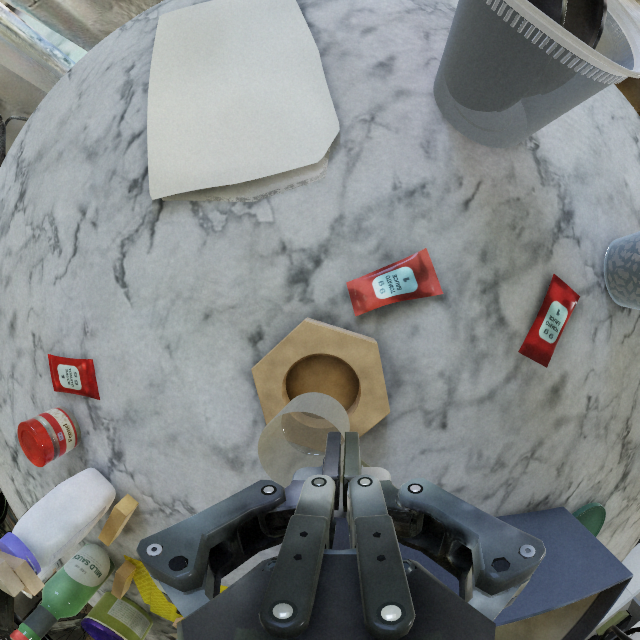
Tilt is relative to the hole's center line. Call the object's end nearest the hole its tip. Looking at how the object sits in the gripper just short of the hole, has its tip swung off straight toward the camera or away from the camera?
Its tip has swung 3° away from the camera.

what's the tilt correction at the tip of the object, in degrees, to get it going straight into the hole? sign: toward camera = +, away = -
+3°

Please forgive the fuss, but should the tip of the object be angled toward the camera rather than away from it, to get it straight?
Yes

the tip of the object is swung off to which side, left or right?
right

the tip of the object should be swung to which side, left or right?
left

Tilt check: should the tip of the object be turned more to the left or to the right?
left

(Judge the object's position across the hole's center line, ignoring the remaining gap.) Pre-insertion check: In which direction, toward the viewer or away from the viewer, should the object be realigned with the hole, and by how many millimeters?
Toward the viewer, 21.2 mm

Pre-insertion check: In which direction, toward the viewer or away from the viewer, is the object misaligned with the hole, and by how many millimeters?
Away from the viewer, 21.2 mm

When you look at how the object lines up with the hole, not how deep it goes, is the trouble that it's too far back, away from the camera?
Yes
